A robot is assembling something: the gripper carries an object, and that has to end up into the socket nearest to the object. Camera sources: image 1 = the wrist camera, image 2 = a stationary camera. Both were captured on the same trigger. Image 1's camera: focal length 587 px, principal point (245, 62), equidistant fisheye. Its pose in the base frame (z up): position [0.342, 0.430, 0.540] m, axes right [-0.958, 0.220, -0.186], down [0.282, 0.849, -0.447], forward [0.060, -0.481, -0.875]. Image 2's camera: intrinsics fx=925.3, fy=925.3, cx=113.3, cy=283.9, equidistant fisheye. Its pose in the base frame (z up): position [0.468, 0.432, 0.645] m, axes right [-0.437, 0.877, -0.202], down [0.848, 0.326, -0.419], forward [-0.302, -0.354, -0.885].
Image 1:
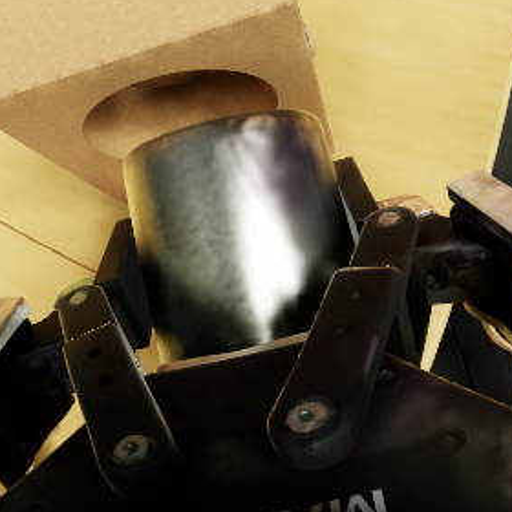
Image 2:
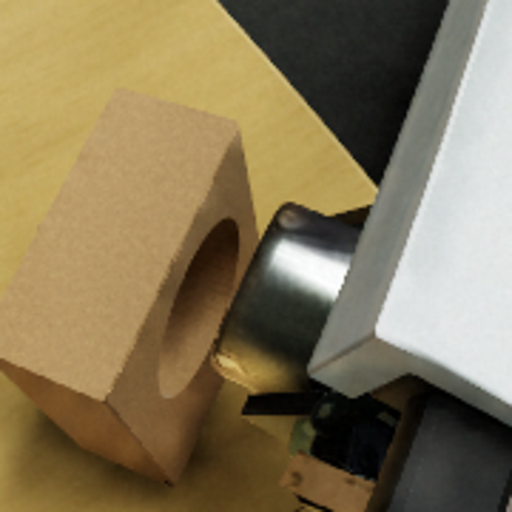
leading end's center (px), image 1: (220, 139)
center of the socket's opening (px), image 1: (181, 121)
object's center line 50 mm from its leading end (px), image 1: (262, 313)
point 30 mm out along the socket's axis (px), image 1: (200, 216)
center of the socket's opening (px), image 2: (201, 308)
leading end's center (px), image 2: (246, 283)
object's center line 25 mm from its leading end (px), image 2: (320, 317)
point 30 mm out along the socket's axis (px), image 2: (290, 341)
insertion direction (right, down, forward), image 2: [-0.88, -0.33, 0.35]
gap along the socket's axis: 11 mm
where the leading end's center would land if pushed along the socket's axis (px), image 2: (213, 271)
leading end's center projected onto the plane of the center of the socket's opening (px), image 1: (212, 104)
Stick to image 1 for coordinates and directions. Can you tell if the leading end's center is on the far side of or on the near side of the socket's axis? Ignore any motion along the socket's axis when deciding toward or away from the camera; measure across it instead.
near side
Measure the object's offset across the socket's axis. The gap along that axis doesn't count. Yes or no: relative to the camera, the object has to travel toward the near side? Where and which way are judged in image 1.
No
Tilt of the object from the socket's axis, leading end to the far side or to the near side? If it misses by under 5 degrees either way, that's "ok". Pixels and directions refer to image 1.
near side
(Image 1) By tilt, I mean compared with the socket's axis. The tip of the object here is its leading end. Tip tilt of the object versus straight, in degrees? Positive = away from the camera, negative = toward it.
-11°
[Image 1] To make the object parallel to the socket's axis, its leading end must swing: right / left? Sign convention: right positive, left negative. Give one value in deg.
1
